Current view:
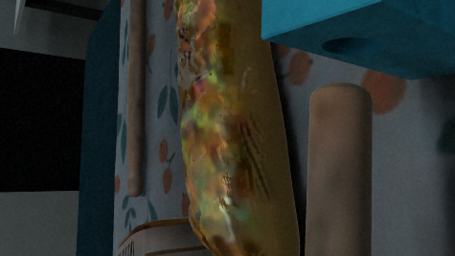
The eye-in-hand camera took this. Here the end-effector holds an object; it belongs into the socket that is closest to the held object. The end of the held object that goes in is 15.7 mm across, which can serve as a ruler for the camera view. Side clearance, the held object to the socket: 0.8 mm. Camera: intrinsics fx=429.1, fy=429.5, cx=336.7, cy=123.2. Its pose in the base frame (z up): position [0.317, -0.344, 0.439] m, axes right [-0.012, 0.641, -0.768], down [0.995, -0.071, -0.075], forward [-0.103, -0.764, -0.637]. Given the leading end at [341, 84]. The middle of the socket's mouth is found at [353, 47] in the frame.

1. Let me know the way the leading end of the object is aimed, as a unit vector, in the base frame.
[-1.00, -0.05, -0.05]
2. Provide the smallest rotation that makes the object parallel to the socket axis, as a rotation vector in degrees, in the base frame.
[0, 3, -3]
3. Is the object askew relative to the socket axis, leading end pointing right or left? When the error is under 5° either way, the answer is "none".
none
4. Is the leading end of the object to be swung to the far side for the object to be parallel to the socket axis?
no
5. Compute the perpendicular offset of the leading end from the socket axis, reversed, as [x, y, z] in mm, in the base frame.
[0.0, -3.9, -7.5]
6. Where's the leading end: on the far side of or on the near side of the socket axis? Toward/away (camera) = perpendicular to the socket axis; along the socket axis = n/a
near side
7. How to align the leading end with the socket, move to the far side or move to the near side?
far side
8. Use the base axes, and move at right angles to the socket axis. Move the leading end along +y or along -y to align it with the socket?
-y
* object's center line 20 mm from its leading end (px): [339, 163]
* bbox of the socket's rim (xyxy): [321, 37, 385, 55]
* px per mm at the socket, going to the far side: 1.0
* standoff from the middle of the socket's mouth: 12.0 mm
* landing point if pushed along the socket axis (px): [341, 38]
